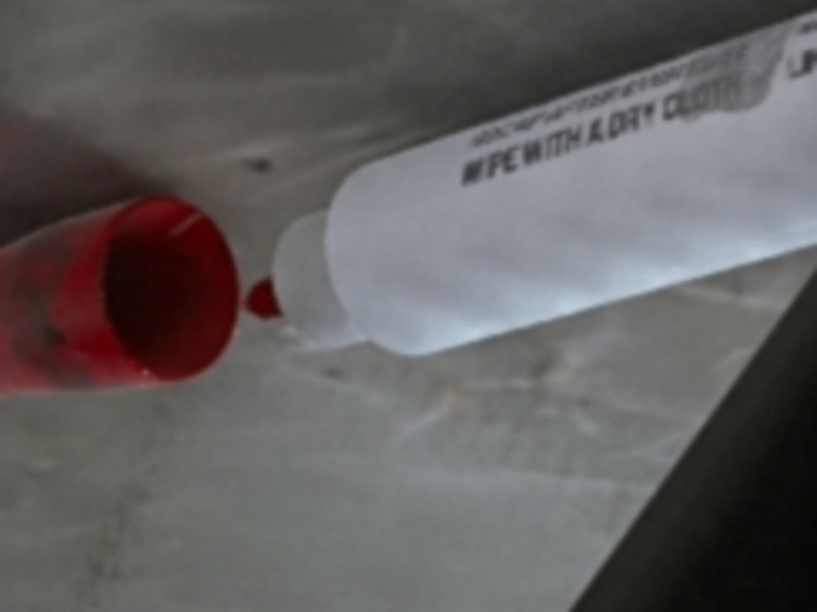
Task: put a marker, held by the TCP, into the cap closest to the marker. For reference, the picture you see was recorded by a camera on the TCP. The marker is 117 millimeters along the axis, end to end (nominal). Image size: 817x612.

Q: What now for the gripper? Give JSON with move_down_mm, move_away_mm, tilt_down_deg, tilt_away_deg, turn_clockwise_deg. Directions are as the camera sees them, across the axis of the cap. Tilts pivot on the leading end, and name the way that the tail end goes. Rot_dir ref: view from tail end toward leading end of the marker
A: {"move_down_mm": -2.5, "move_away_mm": 0.5, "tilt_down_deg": 4, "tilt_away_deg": 4, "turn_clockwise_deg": 0}
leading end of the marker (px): (245, 306)
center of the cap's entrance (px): (172, 287)
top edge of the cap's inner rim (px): (156, 203)
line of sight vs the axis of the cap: 45°
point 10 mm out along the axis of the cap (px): (278, 264)
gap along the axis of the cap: 7 mm
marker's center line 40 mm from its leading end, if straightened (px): (723, 207)
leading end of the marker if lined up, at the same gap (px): (244, 271)
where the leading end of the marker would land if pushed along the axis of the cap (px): (172, 321)
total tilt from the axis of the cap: 6°
